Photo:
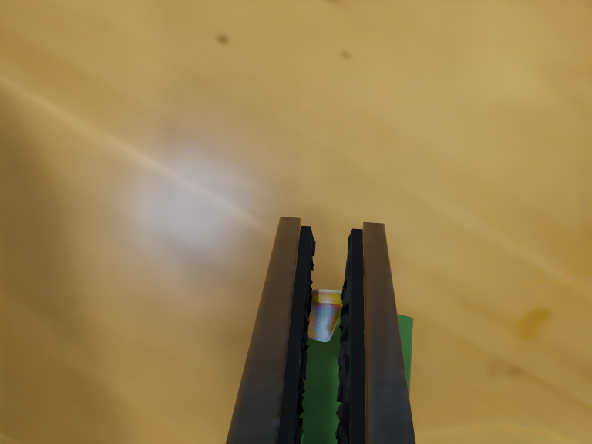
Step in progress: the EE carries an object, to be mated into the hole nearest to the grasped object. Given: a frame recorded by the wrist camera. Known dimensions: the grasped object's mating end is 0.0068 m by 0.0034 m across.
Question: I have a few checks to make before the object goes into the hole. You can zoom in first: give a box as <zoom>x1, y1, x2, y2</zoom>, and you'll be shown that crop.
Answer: <zoom>210, 214, 440, 444</zoom>
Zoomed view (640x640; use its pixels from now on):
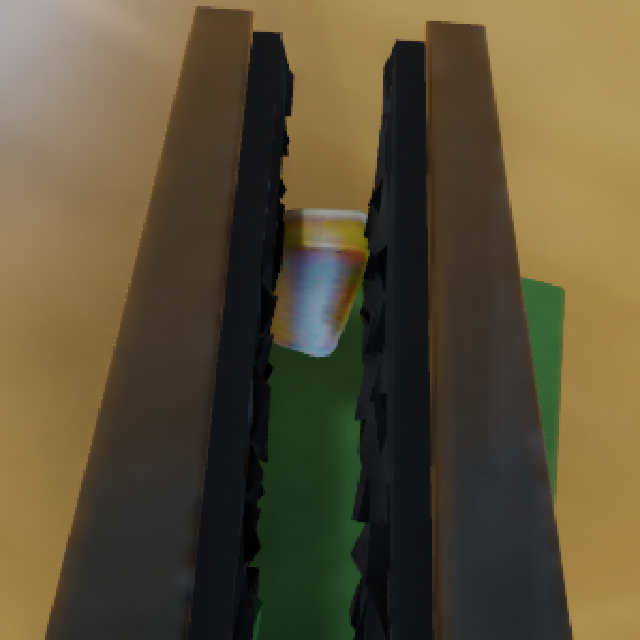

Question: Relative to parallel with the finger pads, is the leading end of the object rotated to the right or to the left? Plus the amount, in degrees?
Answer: Left, 6 deg

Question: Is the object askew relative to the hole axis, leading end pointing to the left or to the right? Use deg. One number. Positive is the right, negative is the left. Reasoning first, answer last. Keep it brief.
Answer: Leading end at (300, 341)
10 mm back along its center line: (320, 265)
If it were straight, that would be at (329, 267)
The difference has a component of 8.8 px to the left
At about 13.74 px/mm, that's 8.8 / 13.74 = 0.6 mm
Its back end leans asin(0.6 / 10) = 3° that way, so its leading end points to the right
So: 3

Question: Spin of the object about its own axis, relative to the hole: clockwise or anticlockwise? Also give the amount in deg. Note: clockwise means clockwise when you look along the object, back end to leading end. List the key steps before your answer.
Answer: Across its leading end, its midline runs from (267, 334) to (334, 349)
Matched to the hole, that would run from (267, 335) to (334, 348)
So it's rolled about 1° clockwise
So: Clockwise, 1 deg

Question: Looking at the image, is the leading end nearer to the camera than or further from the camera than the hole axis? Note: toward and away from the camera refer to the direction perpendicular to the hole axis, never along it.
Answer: Further

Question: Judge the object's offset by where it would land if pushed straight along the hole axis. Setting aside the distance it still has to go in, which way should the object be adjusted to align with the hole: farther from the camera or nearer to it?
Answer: Nearer

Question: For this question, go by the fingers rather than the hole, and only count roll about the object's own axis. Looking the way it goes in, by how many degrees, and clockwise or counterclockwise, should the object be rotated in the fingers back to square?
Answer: It should be rotated 6° counterclockwise back to square.

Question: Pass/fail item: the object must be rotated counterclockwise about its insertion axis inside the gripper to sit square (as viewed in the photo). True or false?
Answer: True

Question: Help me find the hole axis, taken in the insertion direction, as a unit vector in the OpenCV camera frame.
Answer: [-0.18, 0.67, 0.72]

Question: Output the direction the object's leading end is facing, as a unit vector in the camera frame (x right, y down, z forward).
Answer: [-0.12, 0.68, 0.72]

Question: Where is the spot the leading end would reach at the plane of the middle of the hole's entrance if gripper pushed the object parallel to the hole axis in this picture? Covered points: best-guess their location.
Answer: (229, 528)
